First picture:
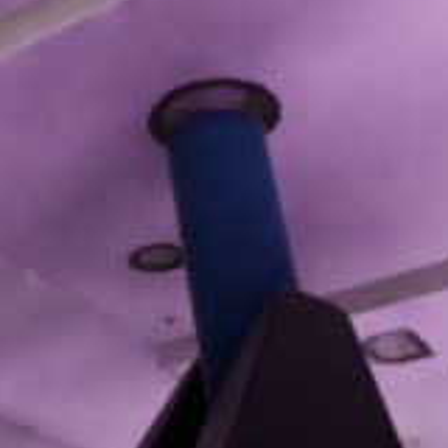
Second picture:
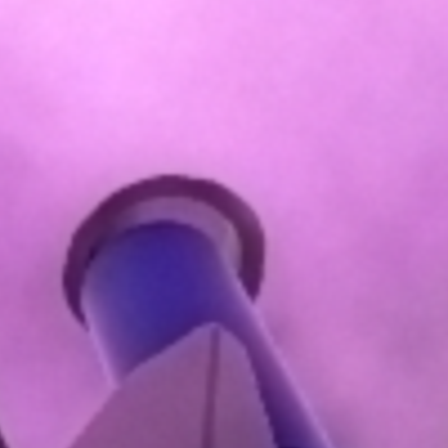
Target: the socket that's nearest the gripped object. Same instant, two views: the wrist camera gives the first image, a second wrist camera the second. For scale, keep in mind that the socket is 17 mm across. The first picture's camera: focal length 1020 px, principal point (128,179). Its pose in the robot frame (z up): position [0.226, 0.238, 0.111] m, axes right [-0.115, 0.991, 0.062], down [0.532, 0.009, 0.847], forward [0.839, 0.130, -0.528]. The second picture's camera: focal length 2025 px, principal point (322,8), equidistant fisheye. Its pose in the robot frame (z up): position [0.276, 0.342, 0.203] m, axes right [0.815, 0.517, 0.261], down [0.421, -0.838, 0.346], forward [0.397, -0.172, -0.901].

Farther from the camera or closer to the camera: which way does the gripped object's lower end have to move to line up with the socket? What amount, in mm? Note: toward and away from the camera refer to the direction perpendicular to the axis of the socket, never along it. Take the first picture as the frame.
1.8 mm farther
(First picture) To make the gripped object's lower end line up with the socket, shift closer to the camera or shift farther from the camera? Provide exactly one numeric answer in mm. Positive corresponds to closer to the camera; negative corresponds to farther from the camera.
-1.8
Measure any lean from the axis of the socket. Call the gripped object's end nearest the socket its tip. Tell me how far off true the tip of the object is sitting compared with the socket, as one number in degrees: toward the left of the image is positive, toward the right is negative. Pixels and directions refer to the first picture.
3°
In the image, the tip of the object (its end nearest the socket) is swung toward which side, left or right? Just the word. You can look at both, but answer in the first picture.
left
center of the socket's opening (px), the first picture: (213,119)
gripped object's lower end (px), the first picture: (214,137)
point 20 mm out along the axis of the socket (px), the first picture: (227,225)
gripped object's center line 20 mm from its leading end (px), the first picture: (235,245)
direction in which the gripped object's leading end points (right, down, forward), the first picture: [-0.11, -0.83, 0.54]
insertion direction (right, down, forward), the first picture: [-0.06, -0.85, 0.53]
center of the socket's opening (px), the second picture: (165,268)
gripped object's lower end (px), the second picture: (156,289)
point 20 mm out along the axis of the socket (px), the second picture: (204,362)
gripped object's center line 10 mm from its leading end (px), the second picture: (176,331)
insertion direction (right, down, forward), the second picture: [-0.26, -0.35, 0.90]
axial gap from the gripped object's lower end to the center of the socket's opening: 4.8 mm
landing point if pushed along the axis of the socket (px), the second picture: (148,268)
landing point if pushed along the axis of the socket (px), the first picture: (211,113)
